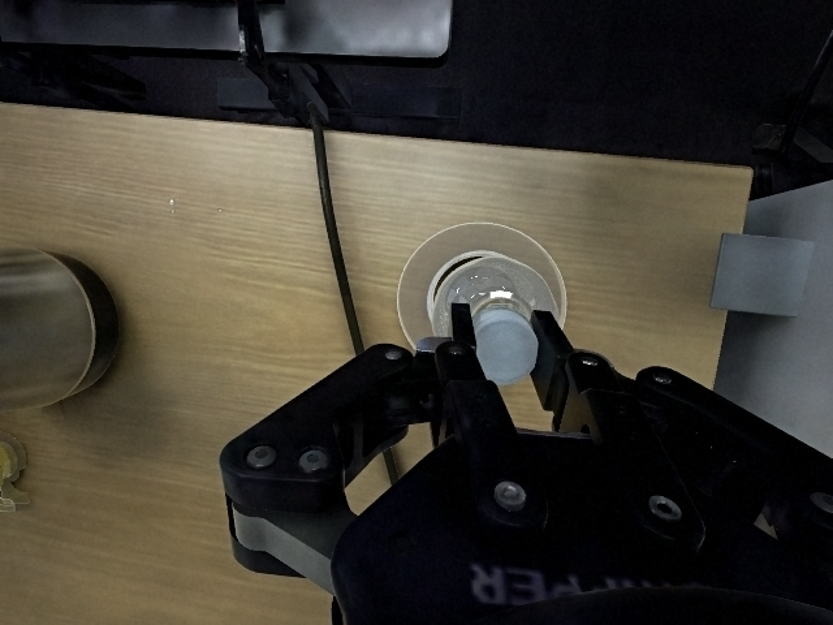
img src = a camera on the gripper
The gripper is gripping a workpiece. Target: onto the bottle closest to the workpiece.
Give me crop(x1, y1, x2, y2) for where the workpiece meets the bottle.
crop(420, 270, 560, 410)
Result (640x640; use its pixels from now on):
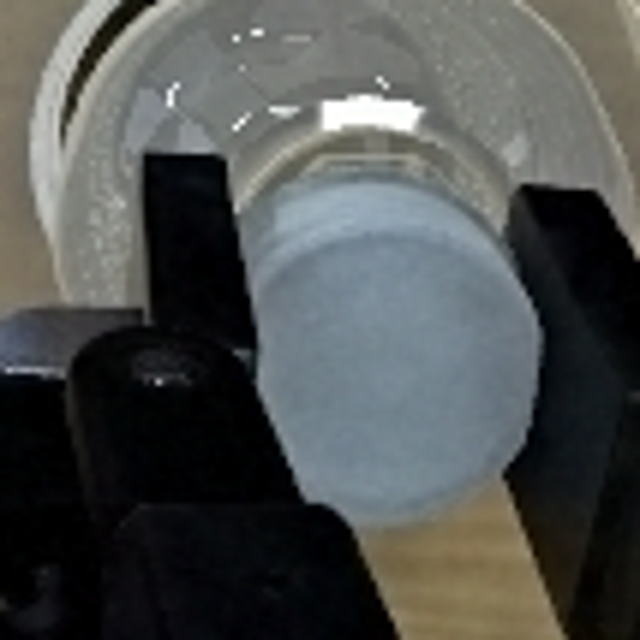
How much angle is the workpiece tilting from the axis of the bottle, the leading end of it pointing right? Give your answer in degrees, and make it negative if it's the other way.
-4.5
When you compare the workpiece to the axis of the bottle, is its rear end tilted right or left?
right
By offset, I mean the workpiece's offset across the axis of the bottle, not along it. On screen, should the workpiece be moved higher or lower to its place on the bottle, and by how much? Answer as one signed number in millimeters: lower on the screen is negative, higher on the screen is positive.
+4 mm
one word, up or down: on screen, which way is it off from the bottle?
down
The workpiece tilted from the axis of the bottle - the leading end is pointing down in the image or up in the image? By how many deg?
up, 10.1°
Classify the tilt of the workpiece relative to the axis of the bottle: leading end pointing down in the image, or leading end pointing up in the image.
up
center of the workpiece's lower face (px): (354, 330)
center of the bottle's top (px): (375, 276)
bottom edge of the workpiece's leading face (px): (346, 487)
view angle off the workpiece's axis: 20.8°
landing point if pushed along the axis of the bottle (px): (348, 320)
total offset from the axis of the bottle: 5 mm
